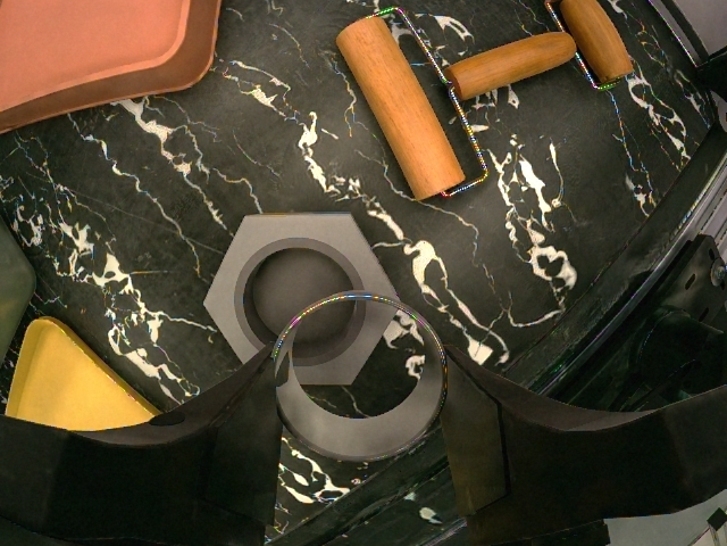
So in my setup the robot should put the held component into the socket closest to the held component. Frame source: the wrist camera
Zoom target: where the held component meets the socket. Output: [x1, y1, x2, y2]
[210, 110, 590, 490]
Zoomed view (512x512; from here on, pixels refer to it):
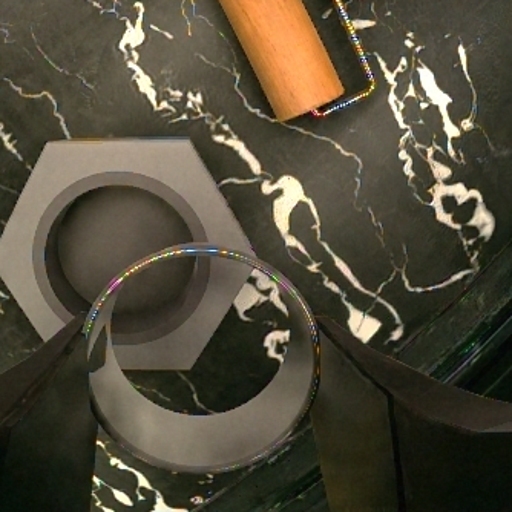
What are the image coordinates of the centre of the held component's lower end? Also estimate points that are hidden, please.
(199, 333)
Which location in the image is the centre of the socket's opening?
(119, 262)
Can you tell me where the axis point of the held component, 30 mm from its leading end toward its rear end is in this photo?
(200, 363)
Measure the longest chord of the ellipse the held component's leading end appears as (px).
181 px
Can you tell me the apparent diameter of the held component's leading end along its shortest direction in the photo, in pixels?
173 px
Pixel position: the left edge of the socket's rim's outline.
(45, 246)
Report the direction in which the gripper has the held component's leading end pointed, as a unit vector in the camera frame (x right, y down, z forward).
[-0.02, -0.03, 1.00]
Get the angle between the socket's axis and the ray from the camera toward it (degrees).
18°
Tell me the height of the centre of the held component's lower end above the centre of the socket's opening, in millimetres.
39.4 mm
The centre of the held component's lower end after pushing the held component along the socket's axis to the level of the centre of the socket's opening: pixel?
(198, 292)
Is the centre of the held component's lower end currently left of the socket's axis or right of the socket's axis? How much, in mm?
right, 31.7 mm
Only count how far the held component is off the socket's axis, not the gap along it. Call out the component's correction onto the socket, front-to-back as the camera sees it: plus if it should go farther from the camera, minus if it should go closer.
-5.4 mm
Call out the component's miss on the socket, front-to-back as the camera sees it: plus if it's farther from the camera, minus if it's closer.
+5.4 mm
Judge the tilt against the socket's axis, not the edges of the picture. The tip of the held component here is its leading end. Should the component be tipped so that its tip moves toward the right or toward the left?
Its tip should move toward the left.
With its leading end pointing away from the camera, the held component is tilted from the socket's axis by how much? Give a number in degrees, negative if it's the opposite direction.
9
